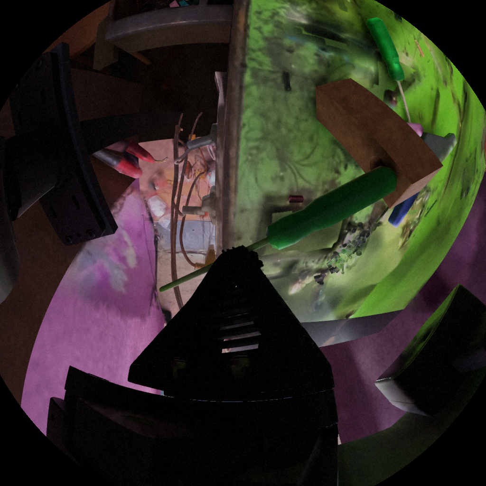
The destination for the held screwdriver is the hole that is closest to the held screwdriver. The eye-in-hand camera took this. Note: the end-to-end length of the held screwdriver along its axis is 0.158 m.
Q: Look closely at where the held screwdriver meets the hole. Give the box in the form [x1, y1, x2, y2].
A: [310, 120, 440, 250]
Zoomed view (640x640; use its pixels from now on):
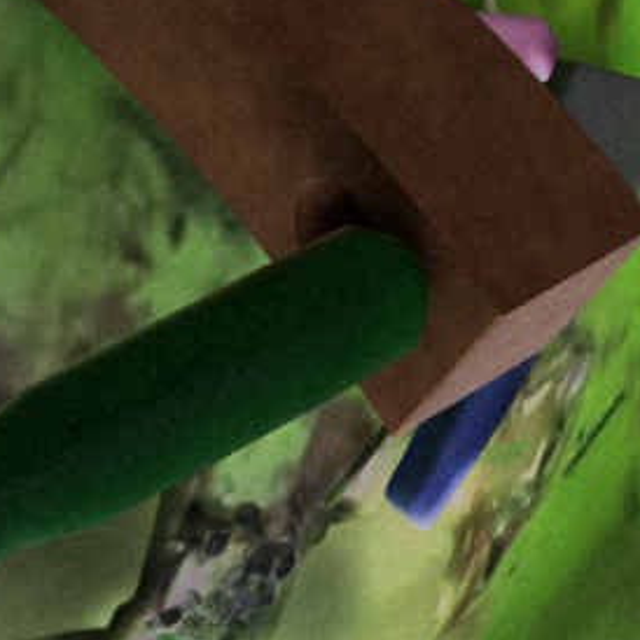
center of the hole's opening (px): [337, 243]
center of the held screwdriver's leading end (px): [402, 276]
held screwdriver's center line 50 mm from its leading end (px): [73, 448]
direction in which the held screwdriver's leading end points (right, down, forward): [0.87, -0.44, -0.20]
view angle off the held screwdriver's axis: 53°
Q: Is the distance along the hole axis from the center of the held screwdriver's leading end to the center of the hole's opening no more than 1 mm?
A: yes
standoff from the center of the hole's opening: 1 mm
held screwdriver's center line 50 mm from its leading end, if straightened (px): [72, 441]
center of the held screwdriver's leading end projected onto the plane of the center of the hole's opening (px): [405, 275]
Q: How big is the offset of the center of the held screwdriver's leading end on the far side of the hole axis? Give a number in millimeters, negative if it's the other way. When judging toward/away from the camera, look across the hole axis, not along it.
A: -11
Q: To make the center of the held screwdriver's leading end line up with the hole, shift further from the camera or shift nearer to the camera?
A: further
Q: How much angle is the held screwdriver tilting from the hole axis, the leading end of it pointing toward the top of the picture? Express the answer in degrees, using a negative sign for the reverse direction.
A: 1
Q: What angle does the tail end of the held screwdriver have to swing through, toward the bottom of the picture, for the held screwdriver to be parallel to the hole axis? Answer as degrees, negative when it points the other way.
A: -1
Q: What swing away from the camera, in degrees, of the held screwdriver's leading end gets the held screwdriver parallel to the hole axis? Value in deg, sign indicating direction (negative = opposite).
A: 1
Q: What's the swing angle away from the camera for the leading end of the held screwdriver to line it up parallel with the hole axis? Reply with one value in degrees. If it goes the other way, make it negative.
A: 1
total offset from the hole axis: 13 mm
